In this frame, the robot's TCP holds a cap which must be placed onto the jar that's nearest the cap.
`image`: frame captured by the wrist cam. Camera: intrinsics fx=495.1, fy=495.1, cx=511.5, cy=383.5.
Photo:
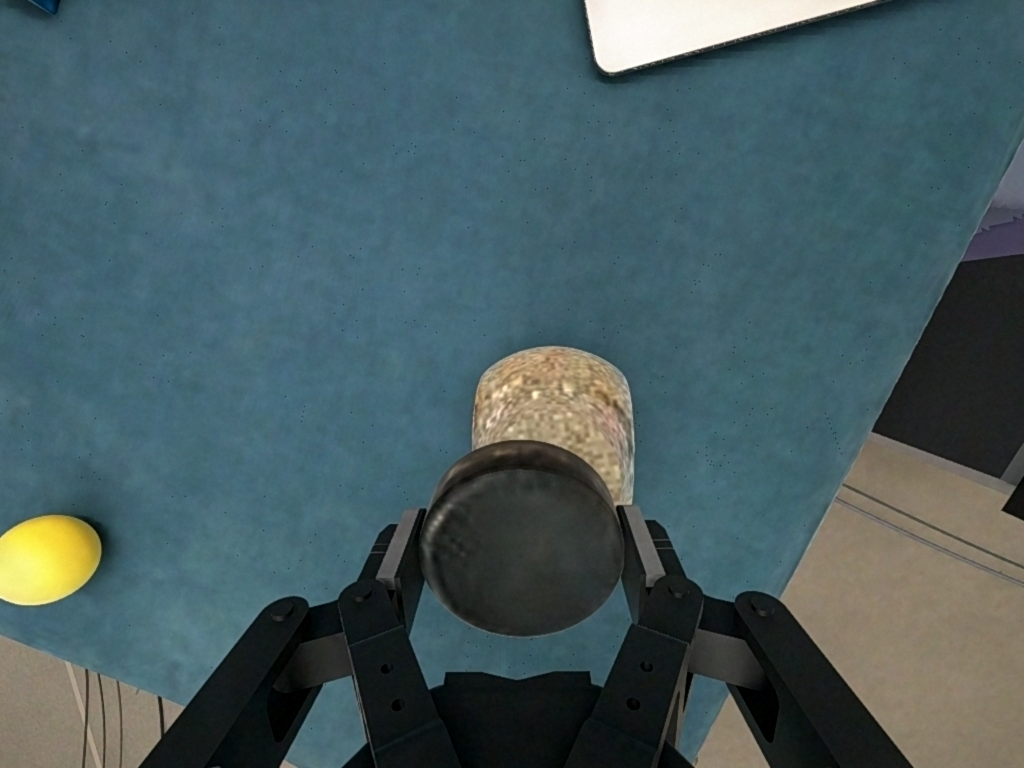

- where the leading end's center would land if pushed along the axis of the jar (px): (525, 500)
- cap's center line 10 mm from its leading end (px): (521, 541)
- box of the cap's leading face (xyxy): [429, 439, 615, 597]
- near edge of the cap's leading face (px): (528, 439)
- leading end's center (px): (521, 523)
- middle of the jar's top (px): (551, 482)
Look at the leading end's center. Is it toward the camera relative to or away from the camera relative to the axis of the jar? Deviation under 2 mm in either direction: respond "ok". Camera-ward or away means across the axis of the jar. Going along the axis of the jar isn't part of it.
away
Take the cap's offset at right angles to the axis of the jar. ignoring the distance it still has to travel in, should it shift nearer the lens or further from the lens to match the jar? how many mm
nearer the lens, 8 mm
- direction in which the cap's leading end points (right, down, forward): [0.03, -0.33, 0.94]
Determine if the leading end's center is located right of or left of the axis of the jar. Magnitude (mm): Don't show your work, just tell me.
left, 10 mm
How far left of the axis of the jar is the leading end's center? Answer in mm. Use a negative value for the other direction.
10
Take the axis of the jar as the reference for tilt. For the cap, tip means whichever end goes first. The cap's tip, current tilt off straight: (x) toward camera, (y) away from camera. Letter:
x
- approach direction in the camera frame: [0.08, -0.14, 0.99]
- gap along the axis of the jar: 22 mm
